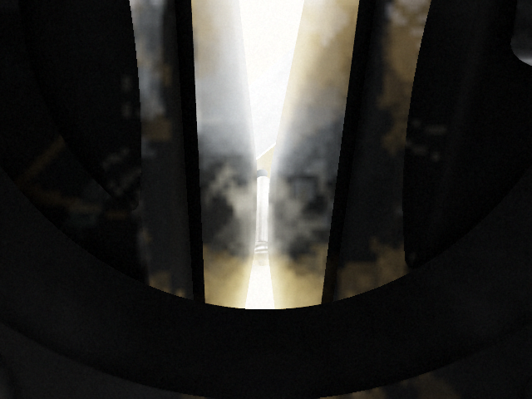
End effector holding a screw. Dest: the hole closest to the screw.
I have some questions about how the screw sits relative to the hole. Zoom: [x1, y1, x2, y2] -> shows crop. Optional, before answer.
[220, 160, 350, 290]
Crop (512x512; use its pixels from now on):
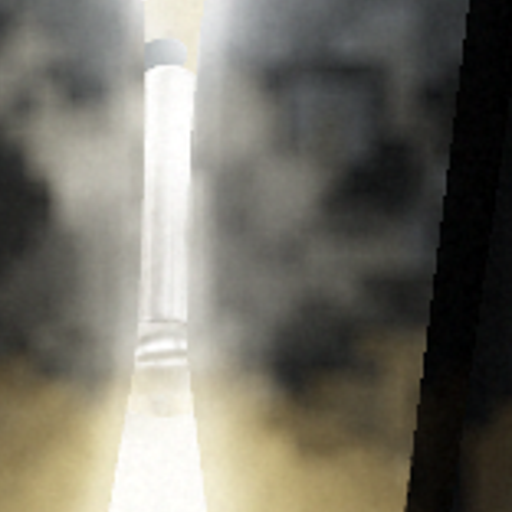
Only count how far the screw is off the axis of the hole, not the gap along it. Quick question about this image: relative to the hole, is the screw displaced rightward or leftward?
It's displaced rightward.
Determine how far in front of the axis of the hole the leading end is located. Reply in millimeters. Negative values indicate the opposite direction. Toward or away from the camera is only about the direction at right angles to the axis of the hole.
-0.4
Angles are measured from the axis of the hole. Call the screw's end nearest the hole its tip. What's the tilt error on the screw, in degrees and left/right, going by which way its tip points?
25° right
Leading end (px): (169, 80)
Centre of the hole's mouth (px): (150, 66)
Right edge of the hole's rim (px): (185, 46)
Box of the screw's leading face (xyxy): [137, 60, 200, 99]
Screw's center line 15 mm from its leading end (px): (164, 232)
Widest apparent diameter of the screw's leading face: 64 px
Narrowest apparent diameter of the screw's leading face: 39 px
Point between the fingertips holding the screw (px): (161, 186)
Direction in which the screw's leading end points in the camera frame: [0.02, -0.82, 0.57]
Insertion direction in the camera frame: [-0.43, -0.74, 0.52]
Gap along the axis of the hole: 2.0 mm
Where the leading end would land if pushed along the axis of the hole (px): (159, 64)
